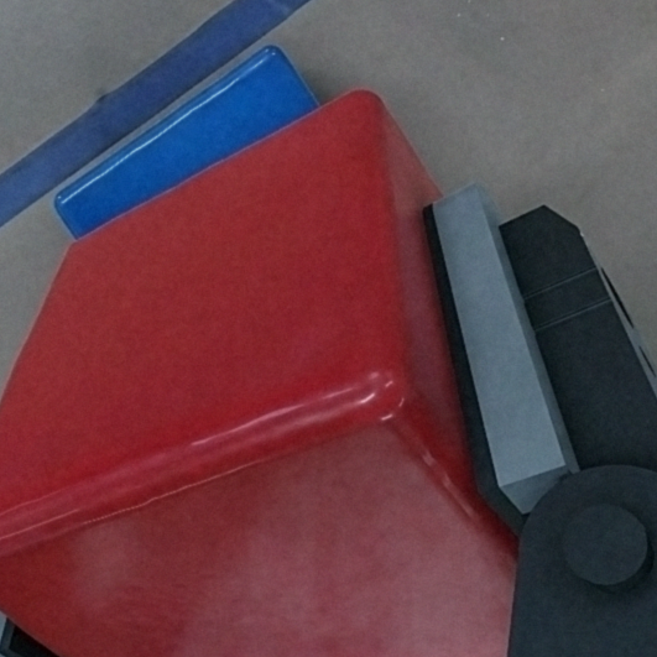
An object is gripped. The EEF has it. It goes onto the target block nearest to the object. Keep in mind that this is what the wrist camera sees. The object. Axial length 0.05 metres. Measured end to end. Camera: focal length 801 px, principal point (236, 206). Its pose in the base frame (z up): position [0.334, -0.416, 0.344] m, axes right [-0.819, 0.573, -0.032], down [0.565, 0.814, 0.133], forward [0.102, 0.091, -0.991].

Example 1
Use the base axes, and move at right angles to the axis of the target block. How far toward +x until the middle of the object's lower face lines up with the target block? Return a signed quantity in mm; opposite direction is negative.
6

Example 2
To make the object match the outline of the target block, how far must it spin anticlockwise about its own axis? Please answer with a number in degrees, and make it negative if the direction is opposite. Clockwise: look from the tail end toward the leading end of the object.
2

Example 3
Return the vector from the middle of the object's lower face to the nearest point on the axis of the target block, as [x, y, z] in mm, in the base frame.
[6.5, -7.5, 0.0]

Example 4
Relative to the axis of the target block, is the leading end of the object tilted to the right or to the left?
right

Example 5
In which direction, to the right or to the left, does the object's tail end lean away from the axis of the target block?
left

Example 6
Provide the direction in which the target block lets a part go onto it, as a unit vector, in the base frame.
[0.00, 0.00, -1.00]

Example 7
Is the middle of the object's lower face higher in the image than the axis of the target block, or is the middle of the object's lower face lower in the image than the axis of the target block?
lower

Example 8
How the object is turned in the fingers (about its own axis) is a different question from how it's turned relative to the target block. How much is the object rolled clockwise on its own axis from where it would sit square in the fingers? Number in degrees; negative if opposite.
2

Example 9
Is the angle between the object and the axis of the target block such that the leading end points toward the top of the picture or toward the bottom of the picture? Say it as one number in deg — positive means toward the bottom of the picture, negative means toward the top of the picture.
-27

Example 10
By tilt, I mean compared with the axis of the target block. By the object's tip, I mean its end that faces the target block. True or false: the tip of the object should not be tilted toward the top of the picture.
True

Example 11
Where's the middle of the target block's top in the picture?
(239, 240)

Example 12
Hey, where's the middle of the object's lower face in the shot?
(301, 289)

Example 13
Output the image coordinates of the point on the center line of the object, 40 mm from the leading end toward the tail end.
(289, 543)

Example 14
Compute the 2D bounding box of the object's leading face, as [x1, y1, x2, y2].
[65, 75, 534, 440]

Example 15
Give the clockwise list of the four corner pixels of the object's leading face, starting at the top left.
(65, 240), (368, 75), (534, 337), (254, 440)

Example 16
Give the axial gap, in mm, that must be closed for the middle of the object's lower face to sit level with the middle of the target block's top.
Unclear from nearly end-on: roughly 22 to 37 mm. A side view would settle it.

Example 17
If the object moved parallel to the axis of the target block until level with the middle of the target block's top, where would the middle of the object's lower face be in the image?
(294, 254)

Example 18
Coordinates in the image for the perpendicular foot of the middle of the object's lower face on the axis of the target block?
(234, 272)
